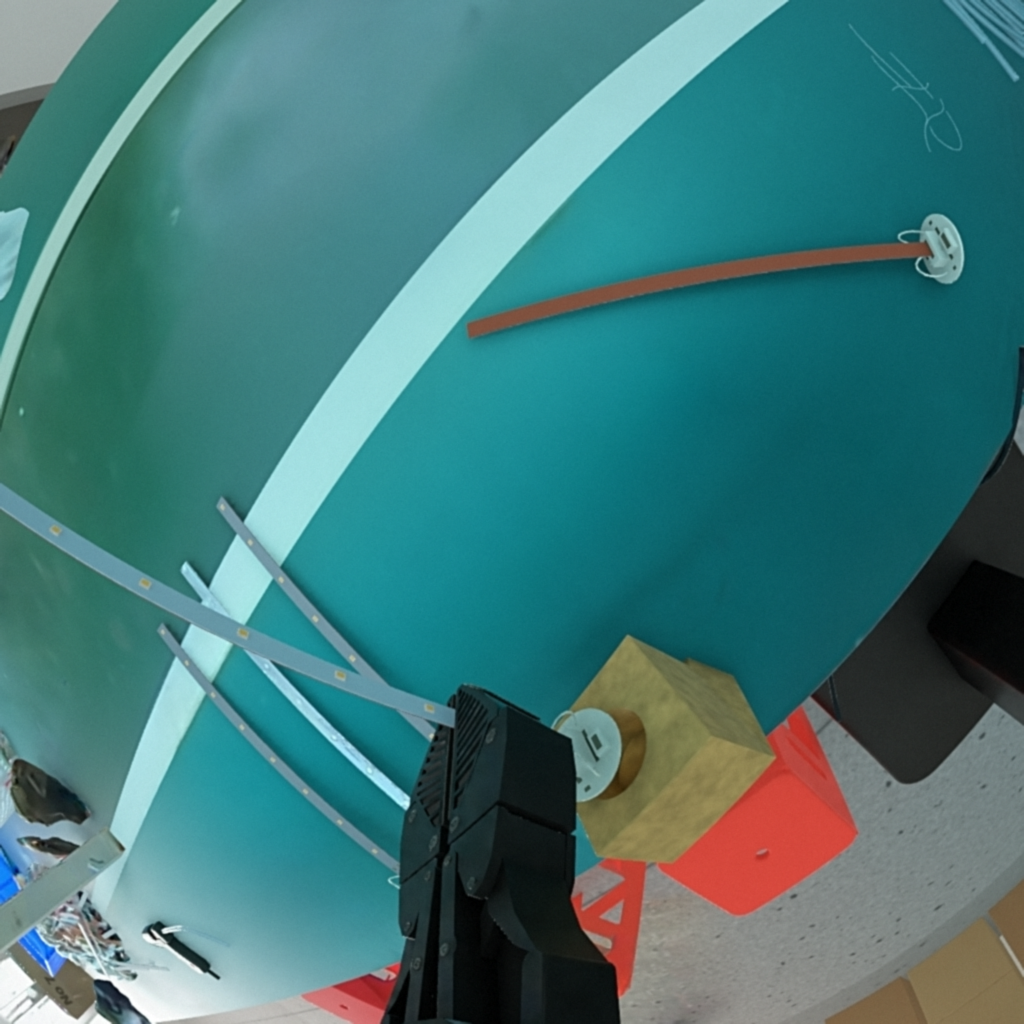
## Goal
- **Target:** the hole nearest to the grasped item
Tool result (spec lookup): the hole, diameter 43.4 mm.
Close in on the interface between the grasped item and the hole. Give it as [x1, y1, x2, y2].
[290, 500, 740, 950]
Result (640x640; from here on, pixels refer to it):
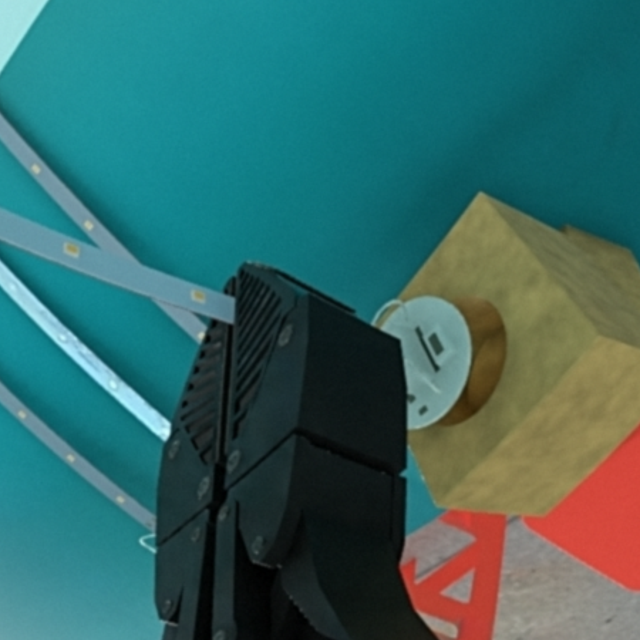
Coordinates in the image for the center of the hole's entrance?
(454, 360)
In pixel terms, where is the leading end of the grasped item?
(419, 362)
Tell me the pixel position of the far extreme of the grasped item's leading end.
(376, 349)
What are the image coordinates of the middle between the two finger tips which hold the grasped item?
(275, 298)
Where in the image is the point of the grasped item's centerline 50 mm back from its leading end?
(288, 327)
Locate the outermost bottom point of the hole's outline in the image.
(431, 424)
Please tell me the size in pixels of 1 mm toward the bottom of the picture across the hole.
3.1
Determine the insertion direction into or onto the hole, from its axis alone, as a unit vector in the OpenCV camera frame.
[0.81, 0.48, 0.35]
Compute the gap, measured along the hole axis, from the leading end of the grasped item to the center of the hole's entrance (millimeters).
11.4 mm
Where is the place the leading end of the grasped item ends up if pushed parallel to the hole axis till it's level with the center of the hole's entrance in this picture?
(446, 370)
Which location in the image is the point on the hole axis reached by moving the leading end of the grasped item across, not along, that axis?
(427, 352)
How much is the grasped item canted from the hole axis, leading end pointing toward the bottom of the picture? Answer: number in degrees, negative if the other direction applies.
-2
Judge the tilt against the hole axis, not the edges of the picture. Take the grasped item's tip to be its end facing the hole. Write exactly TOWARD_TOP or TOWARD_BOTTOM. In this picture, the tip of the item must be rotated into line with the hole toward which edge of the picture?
TOWARD_BOTTOM
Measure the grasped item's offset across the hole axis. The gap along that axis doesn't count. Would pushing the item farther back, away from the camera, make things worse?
Yes
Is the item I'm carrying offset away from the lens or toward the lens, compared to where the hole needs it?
It's offset away from the lens.
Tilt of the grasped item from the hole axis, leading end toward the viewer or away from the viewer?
away
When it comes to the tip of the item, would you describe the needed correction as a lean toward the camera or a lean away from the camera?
Toward
